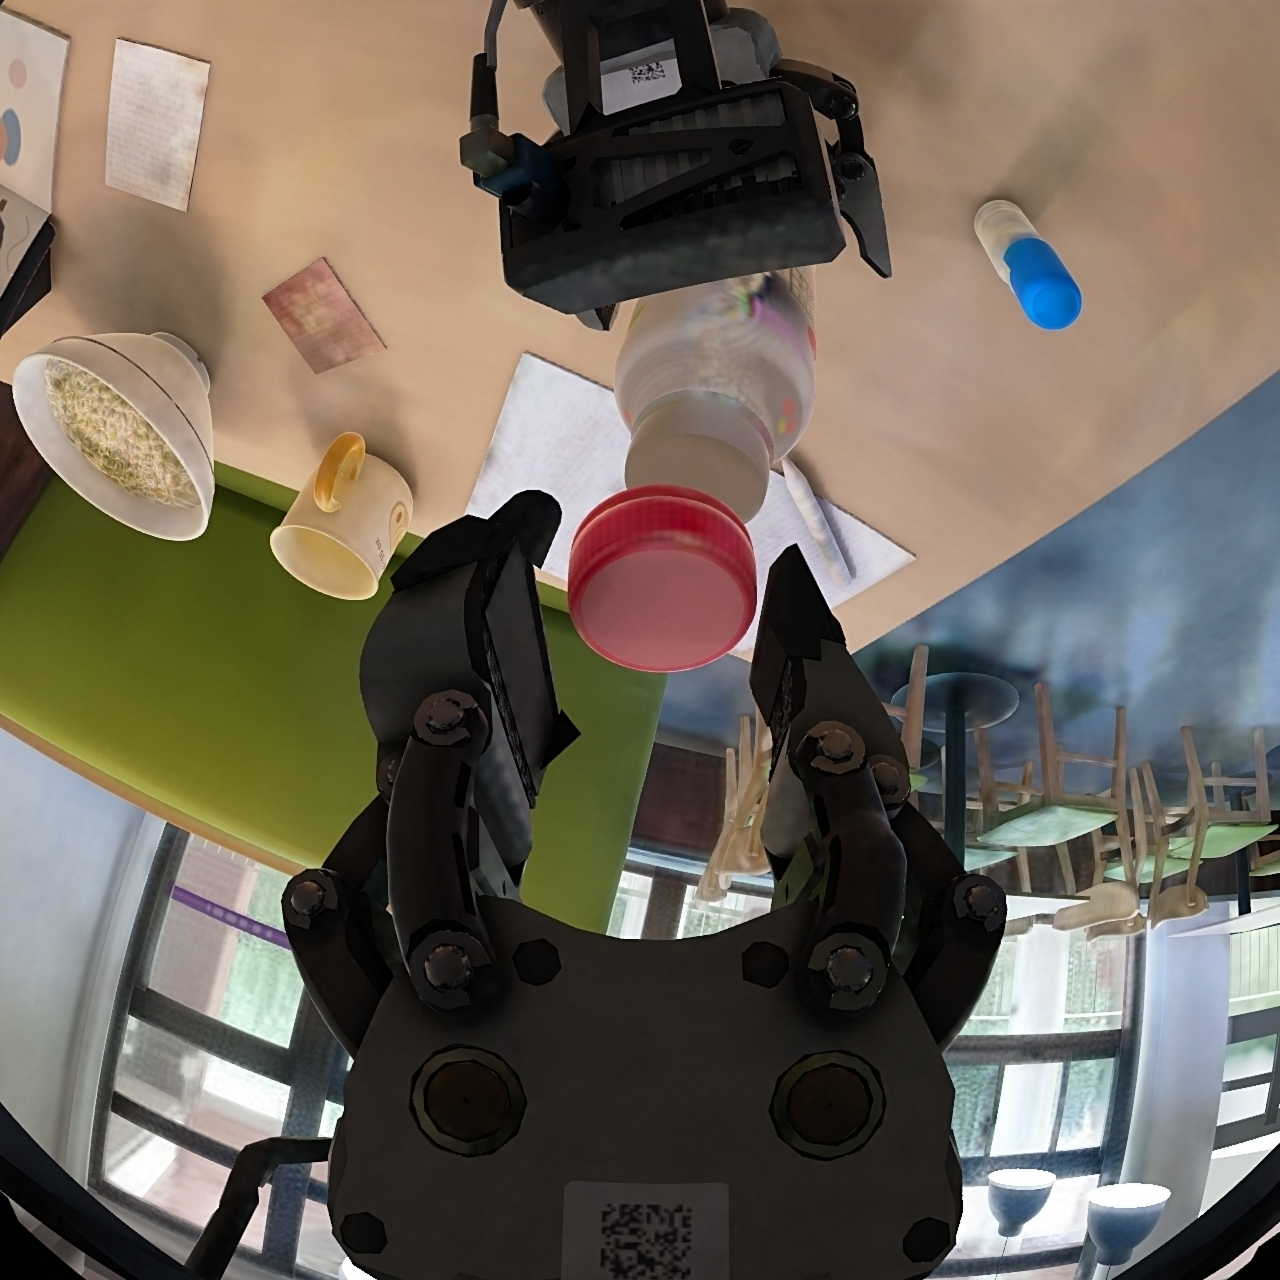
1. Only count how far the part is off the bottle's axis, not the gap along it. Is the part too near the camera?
Yes
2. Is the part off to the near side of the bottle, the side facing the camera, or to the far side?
near
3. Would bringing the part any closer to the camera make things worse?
Yes
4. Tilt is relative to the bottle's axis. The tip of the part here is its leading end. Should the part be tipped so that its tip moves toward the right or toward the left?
Its tip should move toward the right.
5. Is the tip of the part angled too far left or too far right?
Too far left
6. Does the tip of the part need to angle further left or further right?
Further right
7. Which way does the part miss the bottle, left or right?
left
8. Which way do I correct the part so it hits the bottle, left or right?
right
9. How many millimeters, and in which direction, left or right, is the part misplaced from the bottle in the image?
3.8 mm, left
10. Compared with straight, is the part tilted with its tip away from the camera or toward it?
It's tilted with its tip away from the camera.
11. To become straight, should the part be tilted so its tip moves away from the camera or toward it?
It should be tilted so its tip moves toward the camera.
